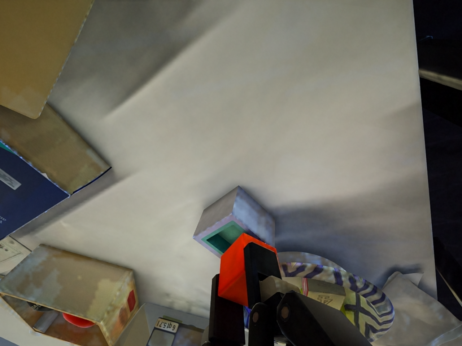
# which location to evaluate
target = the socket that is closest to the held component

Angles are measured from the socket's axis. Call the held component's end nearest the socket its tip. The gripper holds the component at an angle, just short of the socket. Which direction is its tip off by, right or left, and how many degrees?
Left, 9 degrees

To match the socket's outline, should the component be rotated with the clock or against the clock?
with

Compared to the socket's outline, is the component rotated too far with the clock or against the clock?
against

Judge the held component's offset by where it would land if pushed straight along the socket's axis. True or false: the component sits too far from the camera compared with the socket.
False

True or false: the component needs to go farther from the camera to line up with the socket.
True

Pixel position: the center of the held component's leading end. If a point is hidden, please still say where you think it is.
[247, 252]

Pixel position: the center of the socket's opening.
[232, 243]

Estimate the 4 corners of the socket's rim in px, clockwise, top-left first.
[205, 240], [232, 224], [260, 247], [232, 260]

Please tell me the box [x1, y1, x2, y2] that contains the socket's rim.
[205, 224, 260, 260]

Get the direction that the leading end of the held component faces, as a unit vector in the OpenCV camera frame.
[0.01, -0.49, 0.87]

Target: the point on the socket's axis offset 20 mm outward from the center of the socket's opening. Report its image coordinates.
[227, 267]

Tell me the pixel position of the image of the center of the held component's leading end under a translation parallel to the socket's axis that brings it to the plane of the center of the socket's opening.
[248, 245]

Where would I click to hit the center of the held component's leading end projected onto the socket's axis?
[231, 250]
